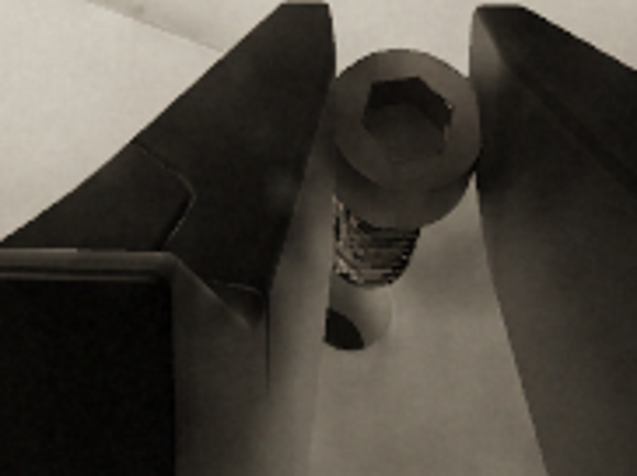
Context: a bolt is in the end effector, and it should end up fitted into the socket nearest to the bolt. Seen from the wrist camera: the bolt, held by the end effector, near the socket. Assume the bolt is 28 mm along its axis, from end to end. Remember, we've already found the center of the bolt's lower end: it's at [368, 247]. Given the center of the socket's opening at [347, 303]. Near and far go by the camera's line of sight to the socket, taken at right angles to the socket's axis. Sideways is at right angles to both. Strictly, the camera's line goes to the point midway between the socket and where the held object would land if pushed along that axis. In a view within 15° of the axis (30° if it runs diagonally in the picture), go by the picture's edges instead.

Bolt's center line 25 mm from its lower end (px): [401, 134]
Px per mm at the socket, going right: 10.2
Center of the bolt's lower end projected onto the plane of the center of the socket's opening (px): [351, 281]
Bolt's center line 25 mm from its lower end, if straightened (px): [427, 128]
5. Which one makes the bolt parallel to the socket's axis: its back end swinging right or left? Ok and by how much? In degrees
Right, 3.7°
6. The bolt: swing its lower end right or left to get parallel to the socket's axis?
Left
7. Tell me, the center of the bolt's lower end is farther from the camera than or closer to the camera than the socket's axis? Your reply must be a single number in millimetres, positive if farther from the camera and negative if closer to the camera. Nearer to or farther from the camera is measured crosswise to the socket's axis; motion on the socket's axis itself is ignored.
2.3
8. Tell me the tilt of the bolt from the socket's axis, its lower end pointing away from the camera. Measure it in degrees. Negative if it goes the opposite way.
3.7
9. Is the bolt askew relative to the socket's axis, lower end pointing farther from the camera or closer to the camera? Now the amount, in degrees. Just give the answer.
Farther, 3.7°
